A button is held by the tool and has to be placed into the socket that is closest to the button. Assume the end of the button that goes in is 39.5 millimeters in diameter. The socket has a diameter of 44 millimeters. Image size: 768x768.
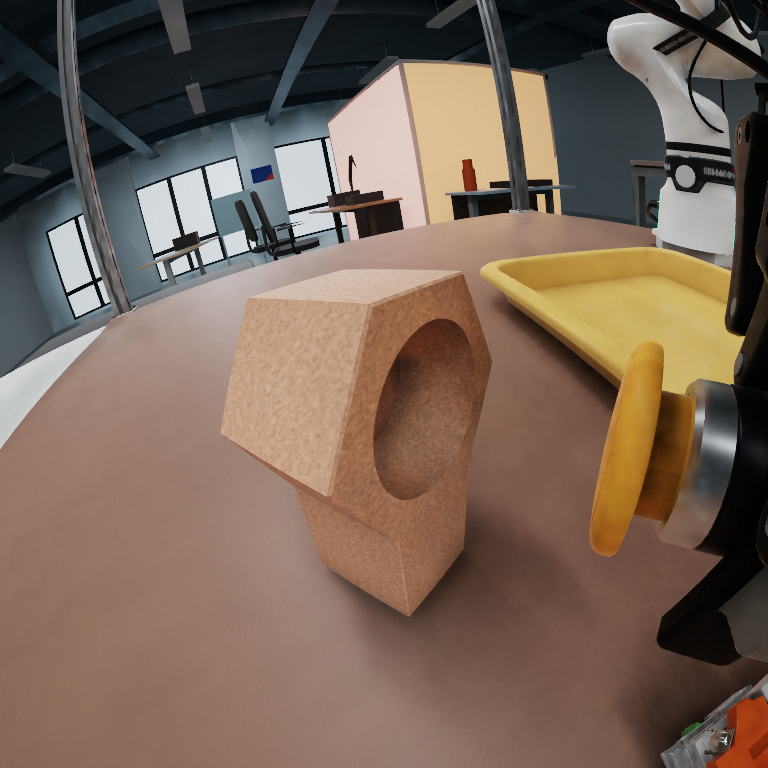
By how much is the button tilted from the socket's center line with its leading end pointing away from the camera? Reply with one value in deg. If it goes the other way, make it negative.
1

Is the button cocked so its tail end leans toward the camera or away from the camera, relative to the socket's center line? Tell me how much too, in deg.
Toward, 1°

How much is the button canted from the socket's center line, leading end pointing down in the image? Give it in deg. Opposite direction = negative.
1

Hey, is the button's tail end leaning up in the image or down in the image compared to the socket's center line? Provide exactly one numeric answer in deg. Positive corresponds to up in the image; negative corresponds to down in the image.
1

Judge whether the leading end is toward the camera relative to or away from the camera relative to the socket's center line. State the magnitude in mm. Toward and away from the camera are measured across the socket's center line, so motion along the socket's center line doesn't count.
Toward, 4.7 mm

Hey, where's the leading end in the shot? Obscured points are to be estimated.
(605, 443)

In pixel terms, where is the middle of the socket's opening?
(433, 412)

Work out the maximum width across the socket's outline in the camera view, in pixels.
186 px

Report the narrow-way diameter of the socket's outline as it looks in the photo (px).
92 px

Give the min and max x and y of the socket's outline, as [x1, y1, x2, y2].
[373, 318, 475, 499]

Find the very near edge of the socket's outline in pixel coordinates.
(379, 399)

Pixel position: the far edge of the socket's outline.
(469, 420)

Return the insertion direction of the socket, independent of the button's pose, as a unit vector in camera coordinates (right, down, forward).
[-0.78, -0.19, 0.60]

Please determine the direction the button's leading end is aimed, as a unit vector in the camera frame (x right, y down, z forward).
[-0.77, -0.17, 0.61]

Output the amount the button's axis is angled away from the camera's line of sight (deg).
87°

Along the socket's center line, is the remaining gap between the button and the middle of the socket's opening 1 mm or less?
No

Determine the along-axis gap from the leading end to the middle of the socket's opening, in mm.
40.0 mm

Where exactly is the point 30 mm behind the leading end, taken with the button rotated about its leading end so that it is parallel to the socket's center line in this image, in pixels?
(748, 478)

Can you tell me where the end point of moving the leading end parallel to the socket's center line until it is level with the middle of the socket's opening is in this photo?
(427, 398)
